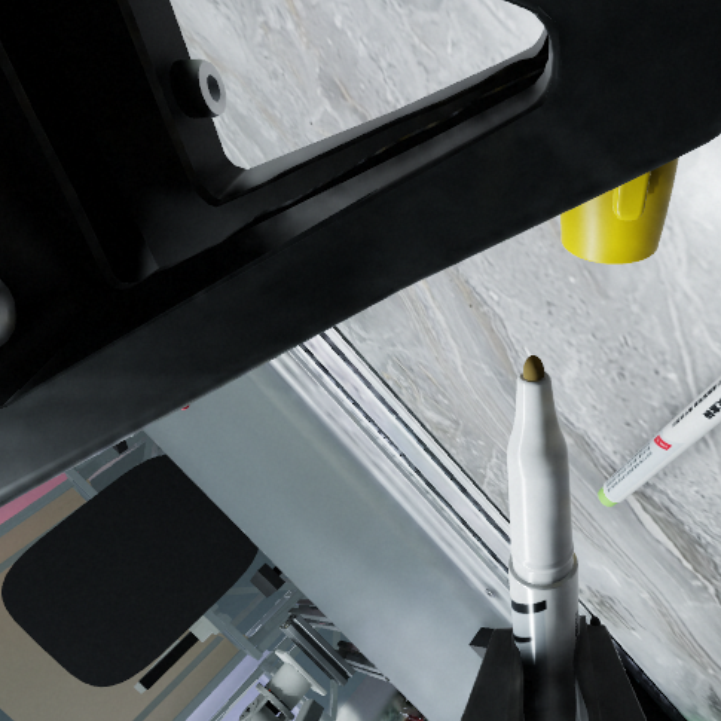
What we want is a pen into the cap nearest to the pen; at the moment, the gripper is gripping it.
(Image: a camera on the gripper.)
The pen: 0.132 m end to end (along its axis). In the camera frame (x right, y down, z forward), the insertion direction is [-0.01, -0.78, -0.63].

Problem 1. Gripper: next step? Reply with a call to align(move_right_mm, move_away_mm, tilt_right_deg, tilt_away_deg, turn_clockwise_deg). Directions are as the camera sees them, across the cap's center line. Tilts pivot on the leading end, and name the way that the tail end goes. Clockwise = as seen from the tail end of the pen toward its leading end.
align(7.8, 6.5, -5, 13, 0)
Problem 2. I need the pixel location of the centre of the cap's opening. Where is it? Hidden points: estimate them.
(609, 241)
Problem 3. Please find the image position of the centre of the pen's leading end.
(532, 355)
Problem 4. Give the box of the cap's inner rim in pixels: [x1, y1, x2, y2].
[566, 222, 652, 261]
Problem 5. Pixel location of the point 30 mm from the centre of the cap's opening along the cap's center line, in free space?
(588, 428)
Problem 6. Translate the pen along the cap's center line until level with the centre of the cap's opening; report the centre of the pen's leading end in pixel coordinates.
(535, 266)
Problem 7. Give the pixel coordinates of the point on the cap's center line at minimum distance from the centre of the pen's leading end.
(599, 328)
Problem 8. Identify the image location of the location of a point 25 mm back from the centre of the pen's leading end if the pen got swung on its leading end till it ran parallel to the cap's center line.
(529, 490)
